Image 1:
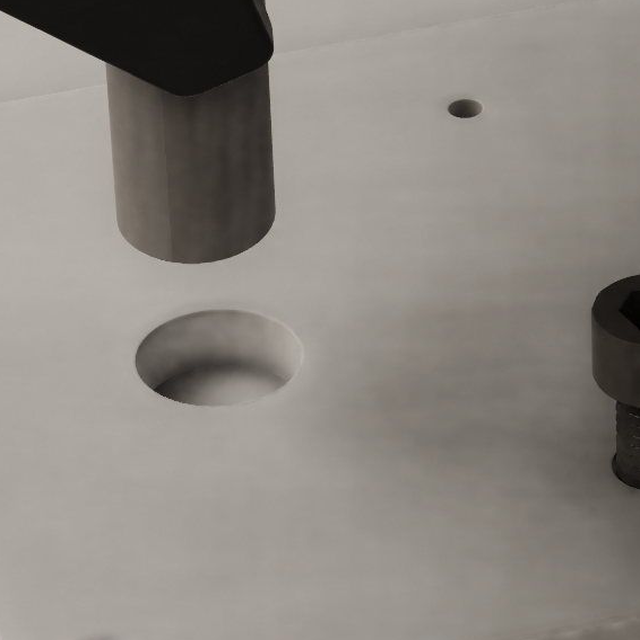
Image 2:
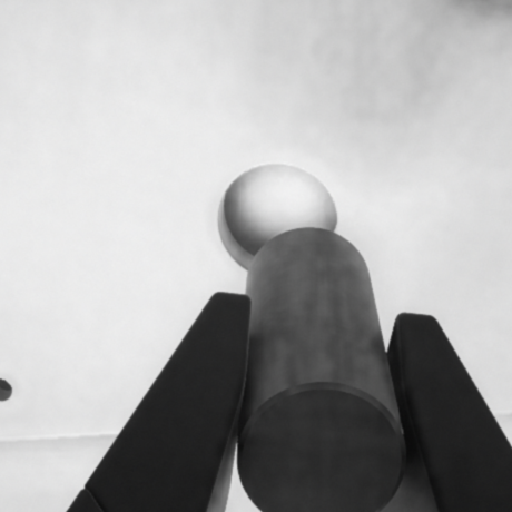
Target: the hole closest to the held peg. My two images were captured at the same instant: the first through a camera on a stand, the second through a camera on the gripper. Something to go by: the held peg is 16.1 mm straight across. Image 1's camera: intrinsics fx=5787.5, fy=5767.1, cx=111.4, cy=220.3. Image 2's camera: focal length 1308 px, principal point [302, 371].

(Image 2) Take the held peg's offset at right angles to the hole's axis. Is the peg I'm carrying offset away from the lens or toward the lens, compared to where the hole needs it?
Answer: It's offset away from the lens.
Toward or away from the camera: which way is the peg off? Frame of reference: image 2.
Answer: Away from the camera
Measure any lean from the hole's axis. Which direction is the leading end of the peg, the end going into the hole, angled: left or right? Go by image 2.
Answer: left
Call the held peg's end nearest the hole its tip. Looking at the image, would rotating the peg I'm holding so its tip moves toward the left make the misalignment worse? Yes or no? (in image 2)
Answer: Yes
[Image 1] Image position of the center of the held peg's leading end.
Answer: [196, 217]
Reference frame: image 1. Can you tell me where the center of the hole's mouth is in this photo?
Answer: [218, 356]
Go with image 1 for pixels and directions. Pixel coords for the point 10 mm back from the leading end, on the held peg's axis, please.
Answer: [191, 139]
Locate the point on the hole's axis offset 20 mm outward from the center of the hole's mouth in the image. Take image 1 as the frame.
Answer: [209, 197]
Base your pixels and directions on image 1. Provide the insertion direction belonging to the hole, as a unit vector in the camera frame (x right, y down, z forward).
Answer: [0.06, 0.83, 0.56]
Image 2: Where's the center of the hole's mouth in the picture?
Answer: [277, 222]
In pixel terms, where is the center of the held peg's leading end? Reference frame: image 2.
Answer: [308, 286]
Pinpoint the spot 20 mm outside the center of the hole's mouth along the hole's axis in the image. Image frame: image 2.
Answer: [266, 265]
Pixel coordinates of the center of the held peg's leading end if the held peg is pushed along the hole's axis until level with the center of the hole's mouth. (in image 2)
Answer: [316, 237]
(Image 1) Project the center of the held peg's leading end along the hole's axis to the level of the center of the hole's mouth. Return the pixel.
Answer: [206, 389]
